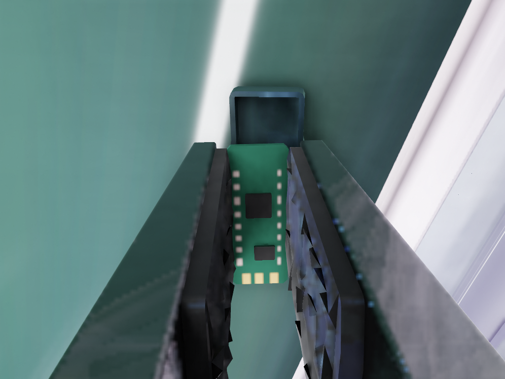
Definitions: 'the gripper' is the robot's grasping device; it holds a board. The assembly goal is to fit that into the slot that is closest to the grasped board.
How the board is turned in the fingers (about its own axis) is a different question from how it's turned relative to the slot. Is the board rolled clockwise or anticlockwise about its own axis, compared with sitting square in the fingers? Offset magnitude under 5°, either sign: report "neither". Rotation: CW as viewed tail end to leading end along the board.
neither
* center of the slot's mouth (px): [267, 167]
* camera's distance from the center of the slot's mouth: 9.1 cm
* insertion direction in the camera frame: [0.13, -0.47, 0.87]
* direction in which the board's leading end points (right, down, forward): [-0.01, -0.38, 0.93]
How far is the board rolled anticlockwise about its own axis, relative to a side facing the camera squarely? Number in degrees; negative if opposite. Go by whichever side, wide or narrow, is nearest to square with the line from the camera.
-2
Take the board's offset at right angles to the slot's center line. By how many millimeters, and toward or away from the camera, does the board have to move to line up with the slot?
3 mm toward the camera.
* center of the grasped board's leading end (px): [258, 216]
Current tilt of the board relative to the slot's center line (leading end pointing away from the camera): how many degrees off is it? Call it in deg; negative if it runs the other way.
8
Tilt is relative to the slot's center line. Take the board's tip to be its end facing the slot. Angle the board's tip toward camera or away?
toward
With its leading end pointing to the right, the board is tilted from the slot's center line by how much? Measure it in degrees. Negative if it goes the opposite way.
-7
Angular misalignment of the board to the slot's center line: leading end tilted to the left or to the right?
left
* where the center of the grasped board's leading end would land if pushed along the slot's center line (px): [266, 181]
